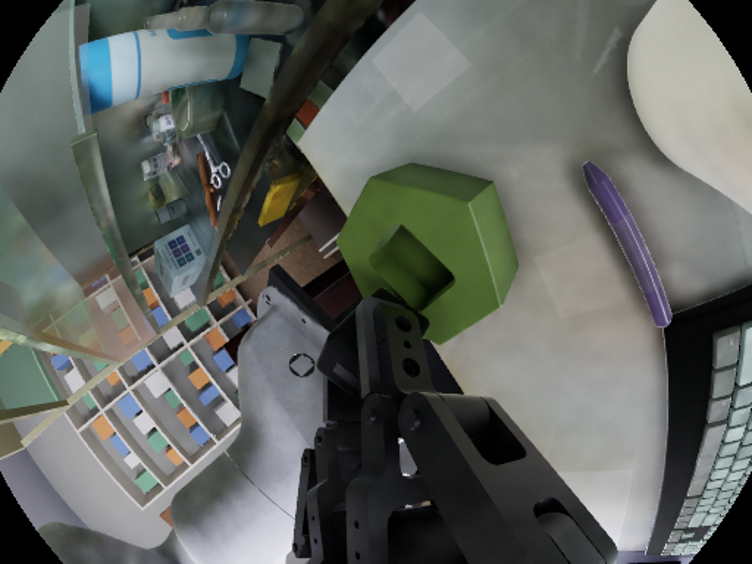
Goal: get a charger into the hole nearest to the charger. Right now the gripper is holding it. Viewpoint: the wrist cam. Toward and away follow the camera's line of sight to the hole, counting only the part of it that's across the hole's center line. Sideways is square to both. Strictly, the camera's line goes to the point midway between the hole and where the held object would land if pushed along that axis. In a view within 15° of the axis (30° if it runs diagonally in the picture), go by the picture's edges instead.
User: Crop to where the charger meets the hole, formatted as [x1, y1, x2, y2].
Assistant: [250, 200, 480, 430]
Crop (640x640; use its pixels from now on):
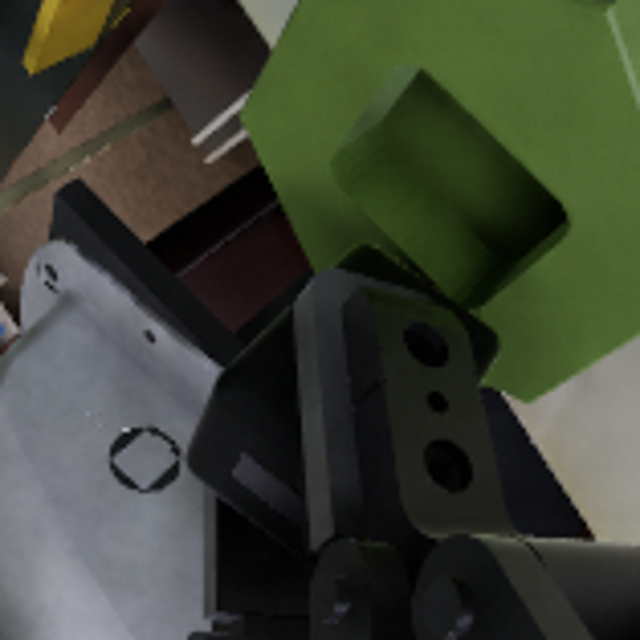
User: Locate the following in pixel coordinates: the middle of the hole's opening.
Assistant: [440, 194]
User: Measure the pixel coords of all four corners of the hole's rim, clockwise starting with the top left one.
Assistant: [405, 51], [581, 223], [469, 317], [322, 170]
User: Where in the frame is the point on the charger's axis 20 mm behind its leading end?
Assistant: [352, 397]
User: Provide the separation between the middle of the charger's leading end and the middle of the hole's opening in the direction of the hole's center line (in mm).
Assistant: 6
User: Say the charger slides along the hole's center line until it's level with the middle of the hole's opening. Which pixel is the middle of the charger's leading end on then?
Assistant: [425, 309]
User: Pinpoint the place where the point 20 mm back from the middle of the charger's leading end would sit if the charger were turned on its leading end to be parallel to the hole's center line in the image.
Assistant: [337, 403]
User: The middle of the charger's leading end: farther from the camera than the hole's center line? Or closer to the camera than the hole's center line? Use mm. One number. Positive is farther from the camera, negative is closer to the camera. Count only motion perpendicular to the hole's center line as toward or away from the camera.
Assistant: 21
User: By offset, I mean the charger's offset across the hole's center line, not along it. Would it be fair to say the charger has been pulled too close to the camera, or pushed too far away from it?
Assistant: pushed
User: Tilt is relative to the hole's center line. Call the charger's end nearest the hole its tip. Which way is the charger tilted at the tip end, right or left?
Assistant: Left
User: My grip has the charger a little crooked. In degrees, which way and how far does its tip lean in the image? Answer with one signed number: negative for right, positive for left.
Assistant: 3°
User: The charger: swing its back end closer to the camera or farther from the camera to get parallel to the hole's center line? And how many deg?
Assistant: 10 degrees farther
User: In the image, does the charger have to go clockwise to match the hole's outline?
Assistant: Yes.
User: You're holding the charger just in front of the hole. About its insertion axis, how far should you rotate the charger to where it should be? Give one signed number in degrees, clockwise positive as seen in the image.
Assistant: +10°
